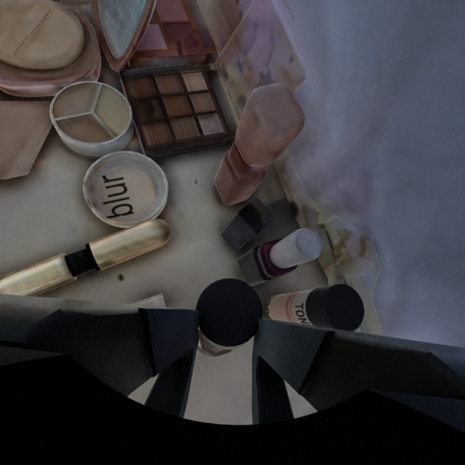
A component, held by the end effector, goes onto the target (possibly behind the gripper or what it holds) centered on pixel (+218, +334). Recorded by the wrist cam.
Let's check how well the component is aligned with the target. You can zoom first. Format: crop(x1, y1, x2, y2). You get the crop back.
crop(160, 270, 290, 400)
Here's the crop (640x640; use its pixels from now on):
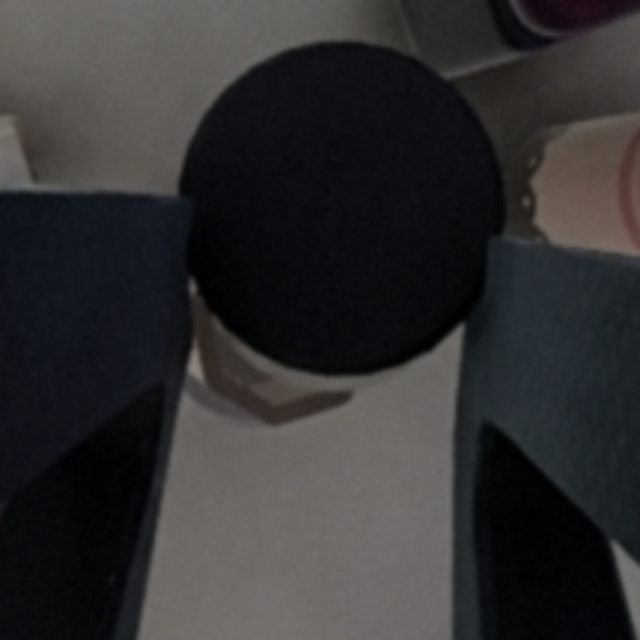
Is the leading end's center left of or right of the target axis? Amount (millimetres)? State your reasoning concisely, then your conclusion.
Leading end at (334, 239), target at (288, 318)
Gap along the axis ≈ 9.9 mm
Pushed straight on, it lands at (304, 237)
Its miss has a component of 15.1 px right
Scale that way ≈ 12.91 px/mm
Offset = 15.1 / 12.91 = 1.2 mm
So: 1.2 mm right
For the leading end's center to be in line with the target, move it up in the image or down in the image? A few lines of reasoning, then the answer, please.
Leading end at (334, 239), target at (288, 318)
Gap along the axis ≈ 9.9 mm
Pushed straight on, it lands at (304, 237)
Its miss has a component of 80.0 px up in the image
Scale that way ≈ 13.87 px/mm
Offset = 80.0 / 13.87 = 5.8 mm
So: Down
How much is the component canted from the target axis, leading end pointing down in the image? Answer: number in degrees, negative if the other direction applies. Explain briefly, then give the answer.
Leading end at (334, 239)
10 mm back along its center line: (339, 215)
If it were straight, that would be at (371, 242)
The difference has a component of 26.7 px up in the image
At about 16.45 px/mm, that's 26.7 / 16.45 = 1.6 mm
Its rear end leans asin(1.6 / 10) = 9° that way, so its leading end points down in the image
So: +9
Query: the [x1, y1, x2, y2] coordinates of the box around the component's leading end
[193, 100, 474, 391]
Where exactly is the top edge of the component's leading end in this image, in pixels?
(334, 99)
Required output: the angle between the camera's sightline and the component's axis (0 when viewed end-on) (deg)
9
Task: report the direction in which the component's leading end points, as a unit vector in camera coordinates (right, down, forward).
[-0.04, 0.43, 0.90]
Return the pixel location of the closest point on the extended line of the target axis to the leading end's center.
(317, 327)
